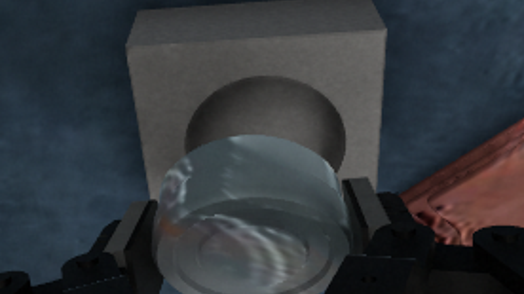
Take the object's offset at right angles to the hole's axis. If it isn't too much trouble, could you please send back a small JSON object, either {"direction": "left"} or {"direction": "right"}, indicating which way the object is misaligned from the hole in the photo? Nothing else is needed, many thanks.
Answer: {"direction": "left"}

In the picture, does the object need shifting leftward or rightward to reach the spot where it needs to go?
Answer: It needs shifting rightward.

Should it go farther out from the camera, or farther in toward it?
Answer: Farther out from the camera, 6.2 mm.

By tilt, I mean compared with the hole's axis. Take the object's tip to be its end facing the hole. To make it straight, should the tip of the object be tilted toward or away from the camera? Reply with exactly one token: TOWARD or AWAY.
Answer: AWAY

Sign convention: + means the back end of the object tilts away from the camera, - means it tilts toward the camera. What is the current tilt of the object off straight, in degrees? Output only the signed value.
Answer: +12

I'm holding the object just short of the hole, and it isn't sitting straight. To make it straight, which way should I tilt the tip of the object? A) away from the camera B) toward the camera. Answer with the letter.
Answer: A
